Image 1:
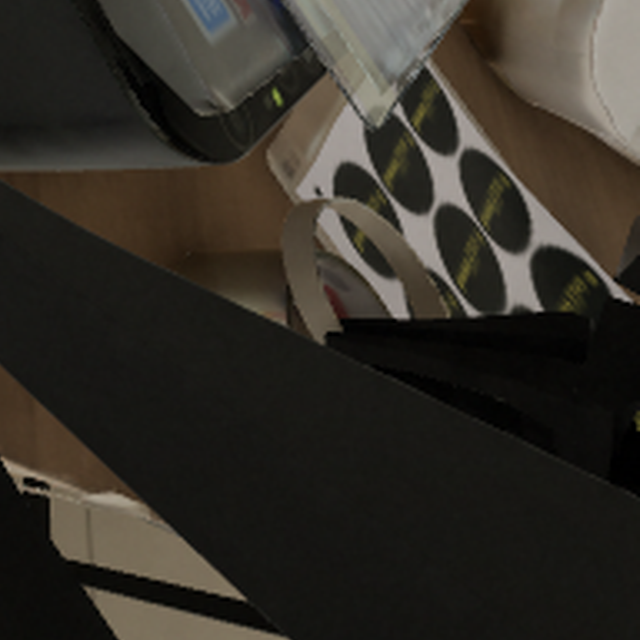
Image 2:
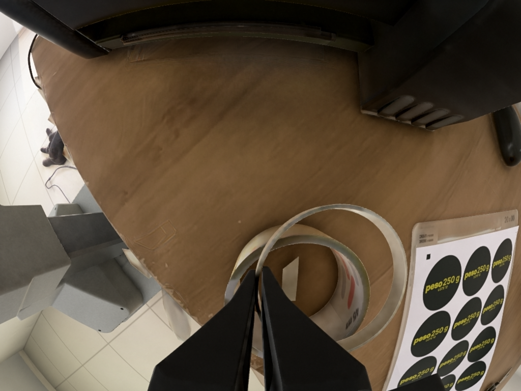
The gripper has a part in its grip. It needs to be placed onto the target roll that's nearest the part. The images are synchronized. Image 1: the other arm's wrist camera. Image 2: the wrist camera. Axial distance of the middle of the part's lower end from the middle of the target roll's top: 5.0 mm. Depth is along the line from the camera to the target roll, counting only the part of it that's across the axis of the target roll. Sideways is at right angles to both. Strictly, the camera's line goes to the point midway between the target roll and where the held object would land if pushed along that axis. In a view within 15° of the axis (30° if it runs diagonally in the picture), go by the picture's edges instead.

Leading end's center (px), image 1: [354, 299]
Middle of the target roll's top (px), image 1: [355, 357]
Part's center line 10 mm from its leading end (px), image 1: [379, 298]
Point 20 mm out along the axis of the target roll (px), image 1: [411, 362]
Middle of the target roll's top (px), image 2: [300, 308]
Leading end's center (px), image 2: [331, 281]
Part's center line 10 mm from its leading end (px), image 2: [337, 287]
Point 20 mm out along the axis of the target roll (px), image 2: [306, 325]
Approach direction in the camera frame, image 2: [0.00, 0.01, 1.00]
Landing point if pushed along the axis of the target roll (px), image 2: [329, 278]
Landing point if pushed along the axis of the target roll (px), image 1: [341, 299]
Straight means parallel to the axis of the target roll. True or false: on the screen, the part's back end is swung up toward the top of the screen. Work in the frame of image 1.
True
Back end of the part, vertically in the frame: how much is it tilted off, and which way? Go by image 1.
4°, up
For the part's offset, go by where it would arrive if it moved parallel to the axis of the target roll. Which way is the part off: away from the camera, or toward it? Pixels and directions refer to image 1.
away
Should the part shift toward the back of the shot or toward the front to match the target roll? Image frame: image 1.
Toward the front
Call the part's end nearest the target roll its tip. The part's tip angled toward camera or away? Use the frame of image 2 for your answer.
away
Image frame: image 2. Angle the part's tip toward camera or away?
toward
